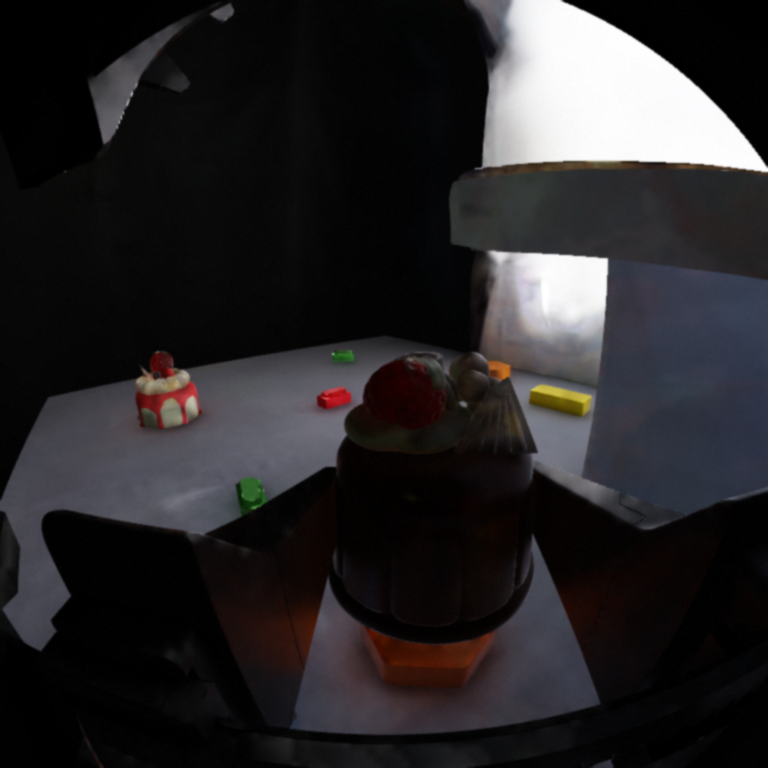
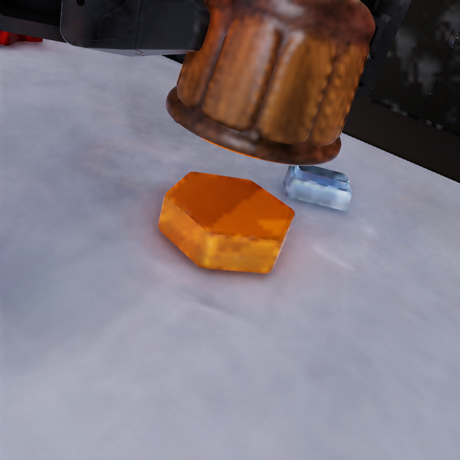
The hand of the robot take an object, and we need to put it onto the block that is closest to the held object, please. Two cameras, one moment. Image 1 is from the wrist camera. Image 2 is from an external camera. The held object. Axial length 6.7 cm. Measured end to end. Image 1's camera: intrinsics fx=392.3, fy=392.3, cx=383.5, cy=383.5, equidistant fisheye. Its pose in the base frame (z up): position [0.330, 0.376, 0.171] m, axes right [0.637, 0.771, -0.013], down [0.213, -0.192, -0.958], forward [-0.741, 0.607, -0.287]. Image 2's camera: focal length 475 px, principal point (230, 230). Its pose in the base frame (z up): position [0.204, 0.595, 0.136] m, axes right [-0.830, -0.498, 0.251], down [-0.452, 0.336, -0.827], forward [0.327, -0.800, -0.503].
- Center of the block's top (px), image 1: (429, 616)
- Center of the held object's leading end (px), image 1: (432, 566)
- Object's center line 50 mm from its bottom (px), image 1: (439, 419)
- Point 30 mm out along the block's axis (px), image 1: (434, 557)
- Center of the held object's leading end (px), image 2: (253, 126)
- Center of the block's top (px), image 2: (232, 202)
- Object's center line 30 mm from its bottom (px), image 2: (279, 39)
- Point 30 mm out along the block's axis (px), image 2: (254, 128)
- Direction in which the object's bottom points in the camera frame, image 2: [-0.26, 0.82, 0.50]
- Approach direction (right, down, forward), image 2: [-0.25, 0.83, 0.50]
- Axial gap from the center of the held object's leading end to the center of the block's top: 29 mm
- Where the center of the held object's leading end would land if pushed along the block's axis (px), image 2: (232, 198)
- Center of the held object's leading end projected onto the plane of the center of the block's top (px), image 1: (427, 623)
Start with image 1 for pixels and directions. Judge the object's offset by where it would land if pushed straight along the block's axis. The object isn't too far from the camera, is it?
No, it isn't.
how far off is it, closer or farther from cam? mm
closer, 4 mm
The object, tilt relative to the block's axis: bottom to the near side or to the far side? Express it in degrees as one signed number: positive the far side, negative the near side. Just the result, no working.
0
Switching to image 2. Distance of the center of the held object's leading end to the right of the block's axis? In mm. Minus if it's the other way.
-1
